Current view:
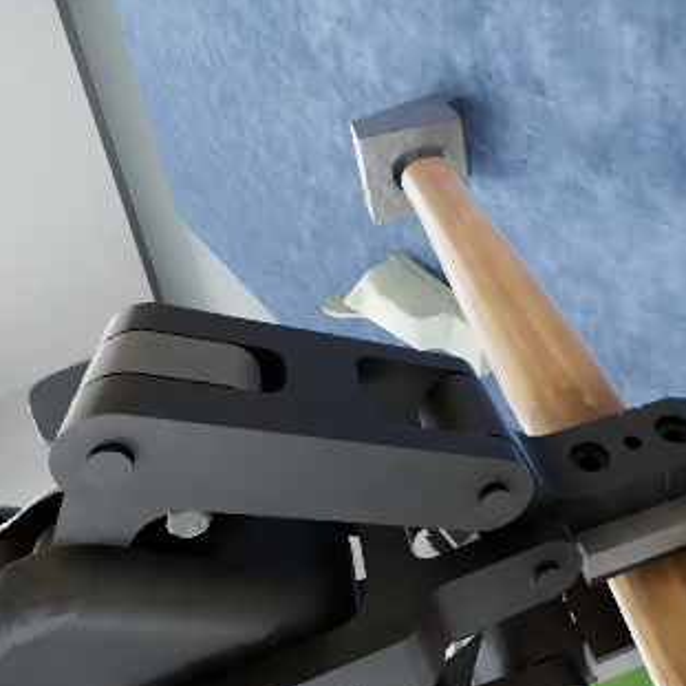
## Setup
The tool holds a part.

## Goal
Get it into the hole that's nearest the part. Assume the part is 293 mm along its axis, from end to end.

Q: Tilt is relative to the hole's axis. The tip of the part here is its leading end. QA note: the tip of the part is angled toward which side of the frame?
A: Right
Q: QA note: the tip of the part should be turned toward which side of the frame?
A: Left
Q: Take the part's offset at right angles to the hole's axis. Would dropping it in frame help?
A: Yes
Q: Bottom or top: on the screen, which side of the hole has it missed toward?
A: top
